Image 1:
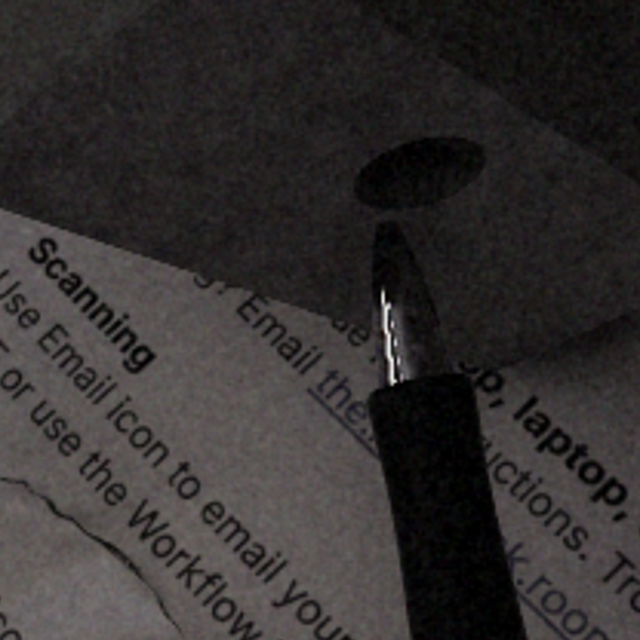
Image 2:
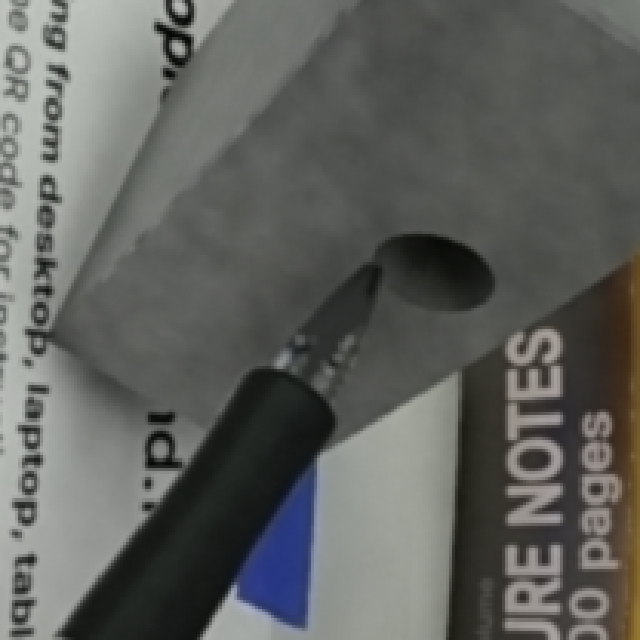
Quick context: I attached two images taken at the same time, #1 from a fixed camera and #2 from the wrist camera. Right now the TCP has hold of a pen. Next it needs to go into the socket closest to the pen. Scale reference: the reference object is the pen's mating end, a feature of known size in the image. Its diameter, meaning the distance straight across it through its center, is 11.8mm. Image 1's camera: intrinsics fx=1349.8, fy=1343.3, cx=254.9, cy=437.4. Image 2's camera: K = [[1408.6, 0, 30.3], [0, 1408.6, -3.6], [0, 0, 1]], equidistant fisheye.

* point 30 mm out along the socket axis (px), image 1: [488, 435]
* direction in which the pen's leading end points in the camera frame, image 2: [0.58, -0.66, 0.48]

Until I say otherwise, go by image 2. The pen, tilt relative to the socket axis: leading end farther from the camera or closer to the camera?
closer

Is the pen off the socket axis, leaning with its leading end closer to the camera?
yes
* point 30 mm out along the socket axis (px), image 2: [358, 505]
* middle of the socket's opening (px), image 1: [419, 174]
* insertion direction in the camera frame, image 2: [0.41, -0.66, 0.63]
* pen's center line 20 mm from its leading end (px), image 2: [283, 411]

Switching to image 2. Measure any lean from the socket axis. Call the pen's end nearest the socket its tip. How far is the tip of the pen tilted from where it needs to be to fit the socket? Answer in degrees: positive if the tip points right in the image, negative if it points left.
+12°
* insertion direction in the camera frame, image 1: [-0.18, -0.92, 0.33]
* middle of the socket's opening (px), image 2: [433, 273]
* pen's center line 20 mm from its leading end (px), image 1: [421, 402]
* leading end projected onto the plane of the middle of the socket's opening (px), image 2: [379, 253]
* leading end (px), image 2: [374, 269]
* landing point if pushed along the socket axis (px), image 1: [381, 206]
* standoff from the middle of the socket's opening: 2.3 mm

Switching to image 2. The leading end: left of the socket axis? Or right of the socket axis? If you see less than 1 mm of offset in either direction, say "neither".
left

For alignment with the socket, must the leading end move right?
yes
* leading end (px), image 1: [386, 224]

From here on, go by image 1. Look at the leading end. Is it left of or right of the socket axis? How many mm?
4.7 mm left
